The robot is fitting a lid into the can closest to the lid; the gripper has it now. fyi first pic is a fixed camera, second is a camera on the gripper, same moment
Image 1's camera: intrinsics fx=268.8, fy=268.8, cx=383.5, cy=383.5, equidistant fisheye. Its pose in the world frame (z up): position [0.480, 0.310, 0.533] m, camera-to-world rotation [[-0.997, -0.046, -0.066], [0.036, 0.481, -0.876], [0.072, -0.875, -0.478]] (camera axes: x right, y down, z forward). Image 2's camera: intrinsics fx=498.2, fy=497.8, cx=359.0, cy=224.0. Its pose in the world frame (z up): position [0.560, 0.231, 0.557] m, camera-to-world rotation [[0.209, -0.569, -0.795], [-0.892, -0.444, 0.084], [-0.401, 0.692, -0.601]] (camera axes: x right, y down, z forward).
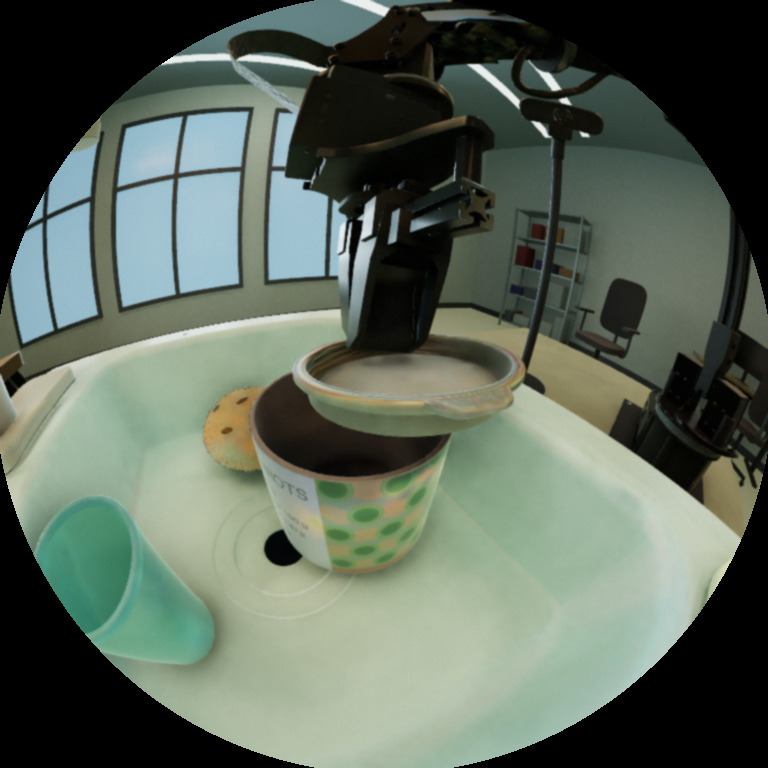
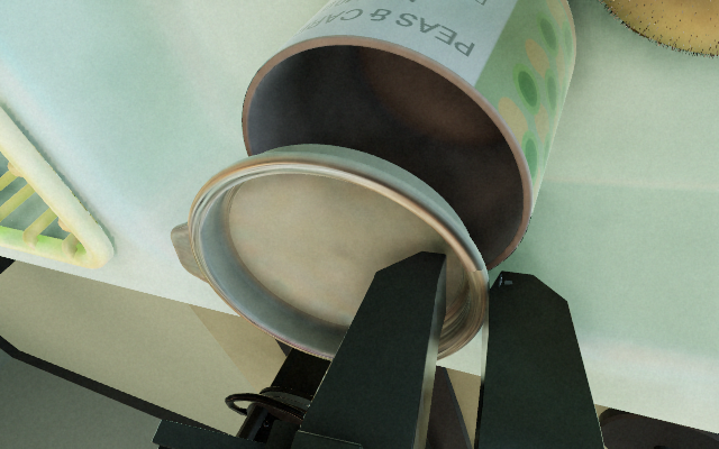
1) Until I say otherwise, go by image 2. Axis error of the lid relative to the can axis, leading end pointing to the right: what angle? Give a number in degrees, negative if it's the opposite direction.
-7

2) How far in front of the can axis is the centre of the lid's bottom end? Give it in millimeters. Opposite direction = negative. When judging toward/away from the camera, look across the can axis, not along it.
-17

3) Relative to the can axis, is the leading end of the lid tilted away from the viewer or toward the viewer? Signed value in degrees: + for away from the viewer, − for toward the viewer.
7

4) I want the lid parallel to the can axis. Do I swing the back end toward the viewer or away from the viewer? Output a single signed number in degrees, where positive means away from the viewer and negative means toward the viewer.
7
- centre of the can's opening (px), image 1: (351, 402)
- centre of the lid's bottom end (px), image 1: (408, 383)
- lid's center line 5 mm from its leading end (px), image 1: (408, 367)
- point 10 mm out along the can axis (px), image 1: (352, 373)
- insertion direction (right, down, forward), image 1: [-0.07, 0.88, 0.48]
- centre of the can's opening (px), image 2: (374, 183)
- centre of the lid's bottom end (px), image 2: (342, 252)
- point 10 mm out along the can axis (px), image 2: (354, 216)
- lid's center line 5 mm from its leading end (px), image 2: (336, 269)
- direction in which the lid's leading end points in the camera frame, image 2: [0.26, -0.68, 0.69]
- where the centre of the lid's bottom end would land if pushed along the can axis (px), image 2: (356, 228)
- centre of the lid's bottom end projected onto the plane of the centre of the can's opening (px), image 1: (406, 405)
